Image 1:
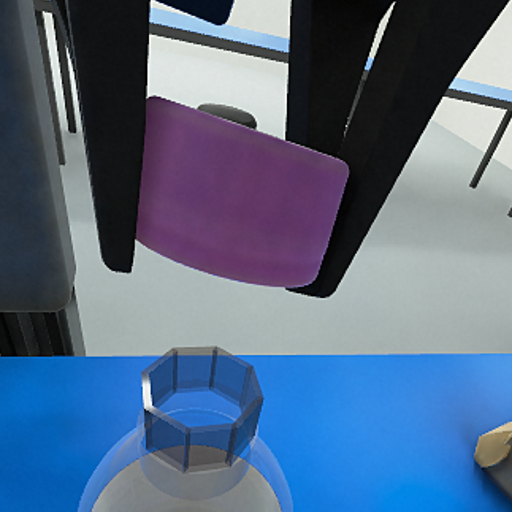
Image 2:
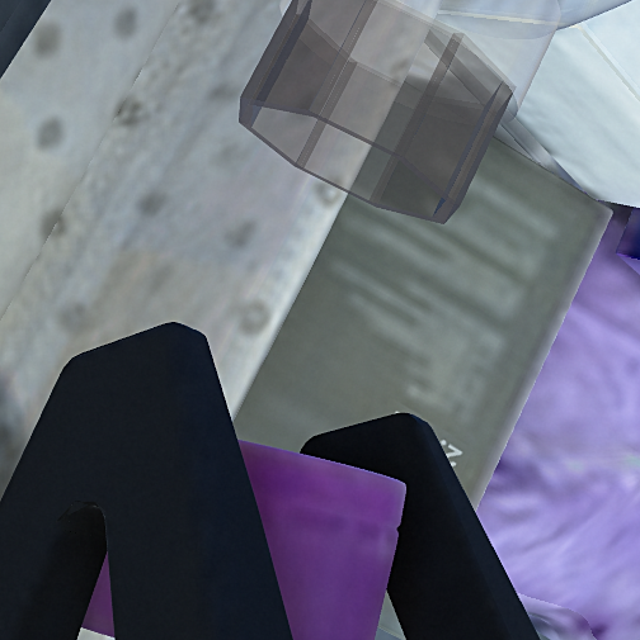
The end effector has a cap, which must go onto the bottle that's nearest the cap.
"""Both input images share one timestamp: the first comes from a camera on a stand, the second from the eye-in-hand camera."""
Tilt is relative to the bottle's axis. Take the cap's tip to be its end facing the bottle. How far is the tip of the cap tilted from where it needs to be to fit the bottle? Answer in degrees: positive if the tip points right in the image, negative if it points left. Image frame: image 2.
-15°

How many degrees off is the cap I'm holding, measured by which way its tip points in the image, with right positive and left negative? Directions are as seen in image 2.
-15°

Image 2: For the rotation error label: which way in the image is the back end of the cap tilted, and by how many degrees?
Right, 15°

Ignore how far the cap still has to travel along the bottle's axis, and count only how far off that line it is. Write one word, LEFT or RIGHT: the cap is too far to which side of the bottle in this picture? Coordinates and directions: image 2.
RIGHT

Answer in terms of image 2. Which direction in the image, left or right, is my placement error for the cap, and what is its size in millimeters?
Right, 4 mm

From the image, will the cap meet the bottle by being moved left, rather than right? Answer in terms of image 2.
Yes
